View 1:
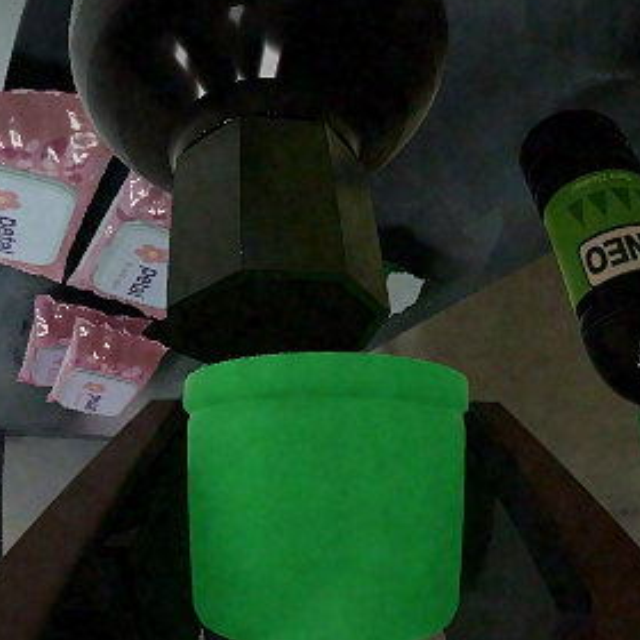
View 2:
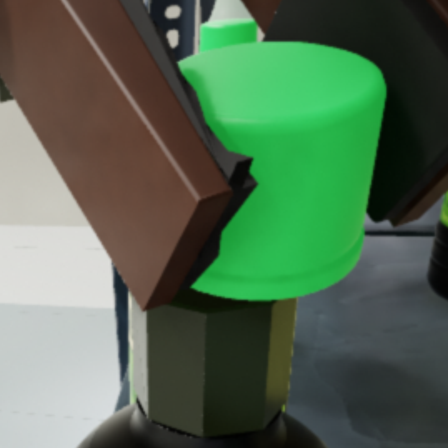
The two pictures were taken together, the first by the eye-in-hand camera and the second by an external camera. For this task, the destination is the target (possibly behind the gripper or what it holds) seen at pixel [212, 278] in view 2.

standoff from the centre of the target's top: 6 mm
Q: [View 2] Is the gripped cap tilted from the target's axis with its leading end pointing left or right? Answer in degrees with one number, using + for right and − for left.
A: -1
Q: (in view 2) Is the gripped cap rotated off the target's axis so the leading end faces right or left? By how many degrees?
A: left, 1°
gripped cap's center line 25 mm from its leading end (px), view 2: (266,76)
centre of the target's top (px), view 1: (276,330)
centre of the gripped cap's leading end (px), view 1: (326,384)
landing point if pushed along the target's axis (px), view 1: (320,335)
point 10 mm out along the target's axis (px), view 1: (283,418)
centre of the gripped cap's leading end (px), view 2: (250,240)
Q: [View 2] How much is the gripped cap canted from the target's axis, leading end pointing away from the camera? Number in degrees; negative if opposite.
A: +12
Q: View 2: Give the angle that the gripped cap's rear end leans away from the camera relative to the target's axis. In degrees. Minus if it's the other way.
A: -12
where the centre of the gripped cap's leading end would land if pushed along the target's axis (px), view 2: (248,276)
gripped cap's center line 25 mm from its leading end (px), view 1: (325,613)
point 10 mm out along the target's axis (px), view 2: (215,216)
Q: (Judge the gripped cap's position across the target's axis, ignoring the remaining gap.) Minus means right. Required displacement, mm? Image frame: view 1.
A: 5 mm
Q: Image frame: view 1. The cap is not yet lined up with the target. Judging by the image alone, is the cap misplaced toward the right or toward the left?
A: Toward the right
